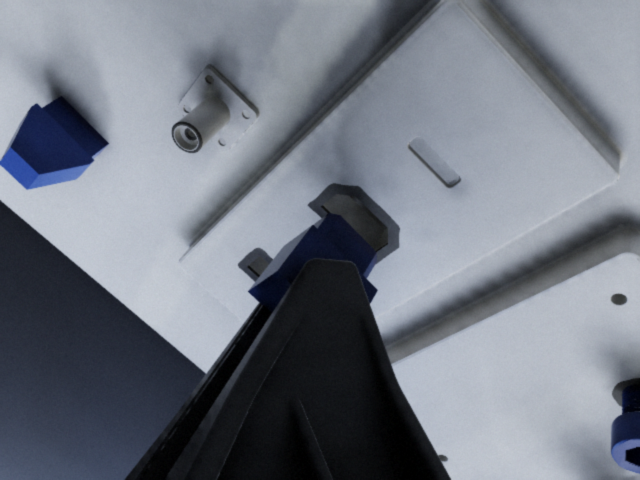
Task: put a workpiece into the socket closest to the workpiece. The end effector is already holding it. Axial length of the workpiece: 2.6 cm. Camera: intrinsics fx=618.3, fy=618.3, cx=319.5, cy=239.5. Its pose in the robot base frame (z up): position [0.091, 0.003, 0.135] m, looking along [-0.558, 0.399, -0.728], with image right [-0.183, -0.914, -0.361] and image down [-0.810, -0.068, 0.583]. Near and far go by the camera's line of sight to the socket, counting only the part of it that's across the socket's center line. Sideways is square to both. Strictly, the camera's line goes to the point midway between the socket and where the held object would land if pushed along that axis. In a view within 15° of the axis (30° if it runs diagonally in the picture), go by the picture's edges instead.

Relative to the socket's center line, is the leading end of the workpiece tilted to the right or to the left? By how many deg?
right, 3.5 degrees
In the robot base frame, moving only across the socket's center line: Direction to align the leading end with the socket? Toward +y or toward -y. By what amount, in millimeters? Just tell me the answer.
+y, 1 mm
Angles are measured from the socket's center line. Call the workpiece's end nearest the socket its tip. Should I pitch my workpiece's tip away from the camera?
Yes.
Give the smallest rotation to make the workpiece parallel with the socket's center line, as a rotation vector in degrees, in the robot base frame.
[5, 1, 0]
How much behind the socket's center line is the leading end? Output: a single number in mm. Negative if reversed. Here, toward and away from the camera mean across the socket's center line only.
-2
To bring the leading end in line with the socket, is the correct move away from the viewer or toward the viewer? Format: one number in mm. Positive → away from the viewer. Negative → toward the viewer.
2
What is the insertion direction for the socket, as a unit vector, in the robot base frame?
[0.00, 0.00, -1.00]
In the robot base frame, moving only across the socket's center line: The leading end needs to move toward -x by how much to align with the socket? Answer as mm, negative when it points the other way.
1
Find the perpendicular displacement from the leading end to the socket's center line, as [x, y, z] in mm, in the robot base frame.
[-1.2, 1.0, 0.0]
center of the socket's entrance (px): [358, 222]
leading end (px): [348, 240]
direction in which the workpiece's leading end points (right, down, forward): [0.43, -0.59, 0.68]
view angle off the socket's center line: 40.1 degrees
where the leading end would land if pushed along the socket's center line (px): [360, 218]
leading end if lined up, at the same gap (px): [345, 244]
